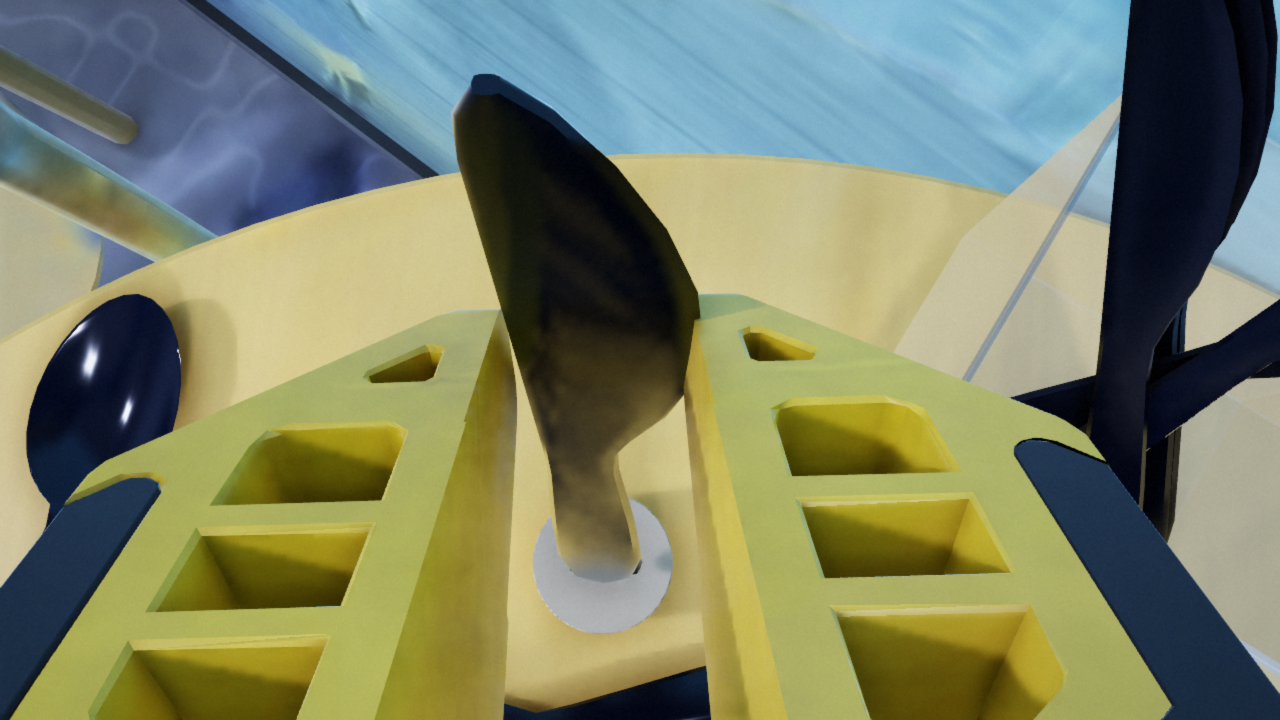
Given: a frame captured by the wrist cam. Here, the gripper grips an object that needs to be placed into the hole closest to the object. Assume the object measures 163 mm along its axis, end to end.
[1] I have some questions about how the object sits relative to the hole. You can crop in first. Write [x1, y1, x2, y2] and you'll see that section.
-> [490, 520, 660, 690]
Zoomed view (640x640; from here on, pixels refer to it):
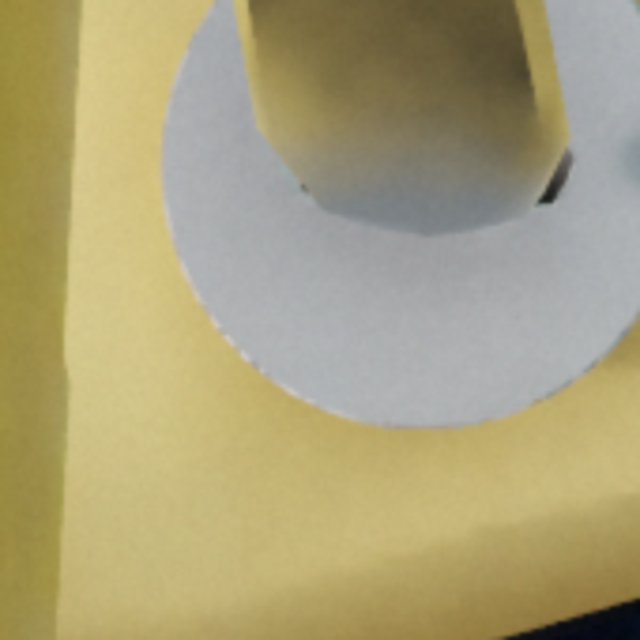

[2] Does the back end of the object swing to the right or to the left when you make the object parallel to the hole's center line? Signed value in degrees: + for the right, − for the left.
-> -1

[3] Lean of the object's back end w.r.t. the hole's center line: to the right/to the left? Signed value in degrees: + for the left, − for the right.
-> -1

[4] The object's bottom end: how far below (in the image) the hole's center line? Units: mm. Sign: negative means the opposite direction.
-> 2

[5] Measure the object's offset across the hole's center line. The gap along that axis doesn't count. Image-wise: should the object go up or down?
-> Up

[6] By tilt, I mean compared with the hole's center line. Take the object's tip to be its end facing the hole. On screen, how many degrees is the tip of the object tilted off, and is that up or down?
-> 11°, down

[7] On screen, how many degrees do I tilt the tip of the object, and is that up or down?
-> 11°, up
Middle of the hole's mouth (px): [424, 160]
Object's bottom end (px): [424, 208]
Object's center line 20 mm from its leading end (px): [421, 132]
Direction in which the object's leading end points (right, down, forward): [-0.02, 0.34, 0.94]
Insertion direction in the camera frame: [-0.01, 0.15, 0.99]
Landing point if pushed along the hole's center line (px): [431, 201]
